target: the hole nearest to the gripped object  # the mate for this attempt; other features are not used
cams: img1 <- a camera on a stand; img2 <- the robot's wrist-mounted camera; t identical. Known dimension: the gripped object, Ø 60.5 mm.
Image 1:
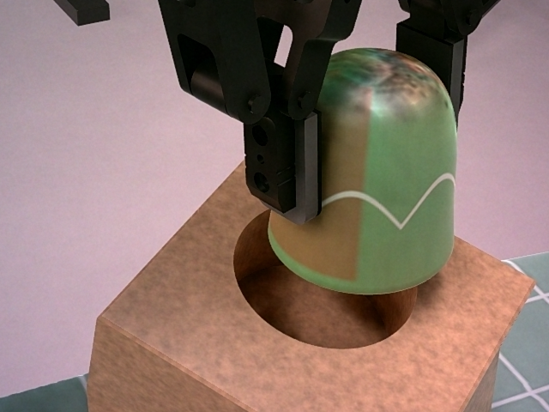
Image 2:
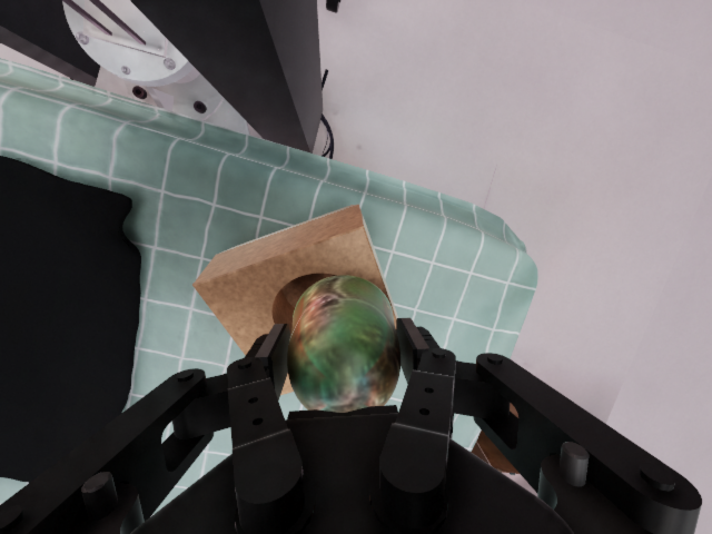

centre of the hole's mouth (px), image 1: (326,271)
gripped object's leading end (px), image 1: (360,235)
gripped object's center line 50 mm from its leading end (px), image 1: (370,104)
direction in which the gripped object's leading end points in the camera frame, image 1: [-0.02, 0.80, 0.60]
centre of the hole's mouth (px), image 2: (321,314)
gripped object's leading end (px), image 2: (343,322)
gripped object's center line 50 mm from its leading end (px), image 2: (344,371)
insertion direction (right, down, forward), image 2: [-0.06, -0.49, 0.87]
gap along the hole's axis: 9.0 mm
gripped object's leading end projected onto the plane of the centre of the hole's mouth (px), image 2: (343,313)
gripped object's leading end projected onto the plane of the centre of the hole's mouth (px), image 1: (353,252)
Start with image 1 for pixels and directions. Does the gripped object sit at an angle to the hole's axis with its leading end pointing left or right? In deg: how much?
right, 13°
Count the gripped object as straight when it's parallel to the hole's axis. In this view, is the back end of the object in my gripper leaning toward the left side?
Yes
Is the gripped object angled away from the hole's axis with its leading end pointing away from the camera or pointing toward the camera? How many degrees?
toward, 7°
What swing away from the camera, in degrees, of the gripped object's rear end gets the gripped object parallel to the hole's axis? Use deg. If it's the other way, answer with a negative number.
-7
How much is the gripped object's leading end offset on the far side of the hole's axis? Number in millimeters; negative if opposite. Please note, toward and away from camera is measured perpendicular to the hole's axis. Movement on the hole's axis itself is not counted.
12.0
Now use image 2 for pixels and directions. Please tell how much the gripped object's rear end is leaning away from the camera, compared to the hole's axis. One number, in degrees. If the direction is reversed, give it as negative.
-15
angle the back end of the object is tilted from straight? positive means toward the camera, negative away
+15°
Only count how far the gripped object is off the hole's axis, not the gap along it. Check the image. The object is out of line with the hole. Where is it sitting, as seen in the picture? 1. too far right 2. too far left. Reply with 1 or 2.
1
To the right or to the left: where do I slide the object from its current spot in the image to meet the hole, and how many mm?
To the left, 13.6 mm
